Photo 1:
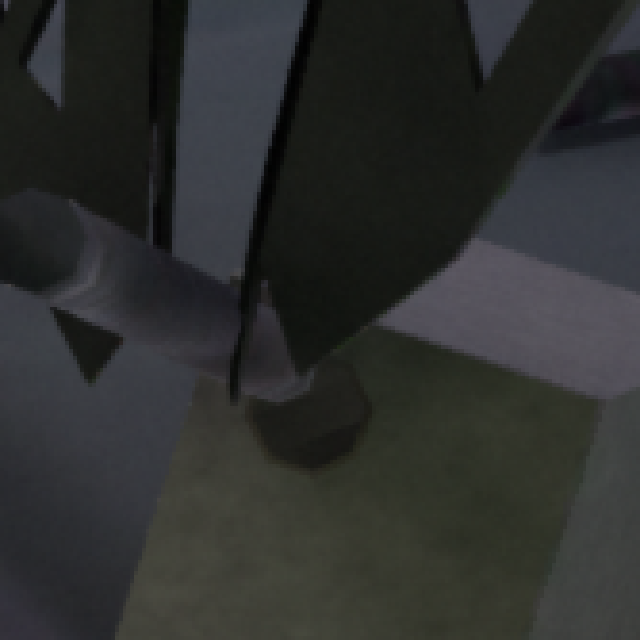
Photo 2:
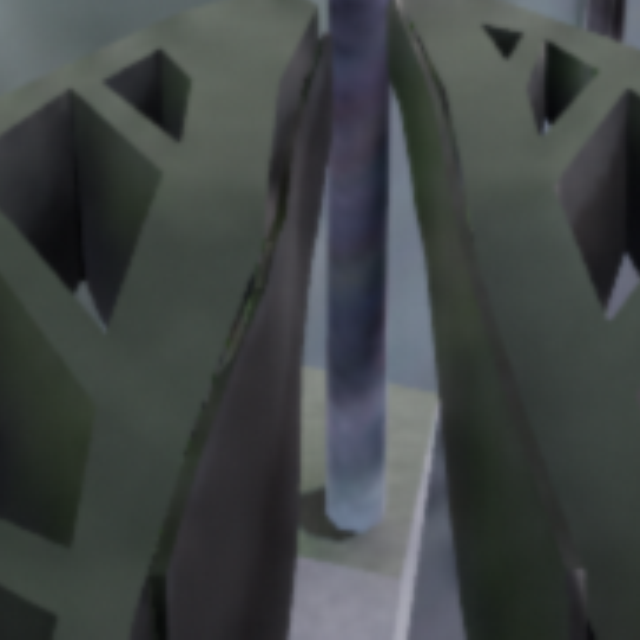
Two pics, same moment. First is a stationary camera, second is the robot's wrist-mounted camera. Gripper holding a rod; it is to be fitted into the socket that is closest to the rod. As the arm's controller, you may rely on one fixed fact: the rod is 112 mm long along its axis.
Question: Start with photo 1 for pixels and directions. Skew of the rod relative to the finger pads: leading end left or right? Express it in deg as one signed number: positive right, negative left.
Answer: 1
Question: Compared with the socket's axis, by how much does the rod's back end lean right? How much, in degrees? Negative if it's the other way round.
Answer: 7
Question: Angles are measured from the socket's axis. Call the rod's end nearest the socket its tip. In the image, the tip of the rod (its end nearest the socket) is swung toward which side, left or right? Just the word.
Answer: left
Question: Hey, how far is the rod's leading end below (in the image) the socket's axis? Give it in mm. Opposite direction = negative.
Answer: -3.1
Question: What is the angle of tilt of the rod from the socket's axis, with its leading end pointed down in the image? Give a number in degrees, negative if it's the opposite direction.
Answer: 8
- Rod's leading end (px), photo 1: x=275, y=359
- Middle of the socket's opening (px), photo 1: x=308, y=412
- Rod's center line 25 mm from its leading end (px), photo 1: x=229, y=337
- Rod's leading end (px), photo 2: x=356, y=508
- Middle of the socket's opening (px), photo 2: x=331, y=513
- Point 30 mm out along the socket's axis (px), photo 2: x=377, y=157
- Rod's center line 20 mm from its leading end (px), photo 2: x=358, y=289
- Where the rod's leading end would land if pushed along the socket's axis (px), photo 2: x=351, y=539
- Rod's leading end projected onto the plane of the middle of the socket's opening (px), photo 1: x=287, y=355
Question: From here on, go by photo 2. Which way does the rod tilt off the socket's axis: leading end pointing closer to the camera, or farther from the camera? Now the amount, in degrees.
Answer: 9 degrees farther
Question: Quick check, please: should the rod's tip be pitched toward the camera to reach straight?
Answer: Yes
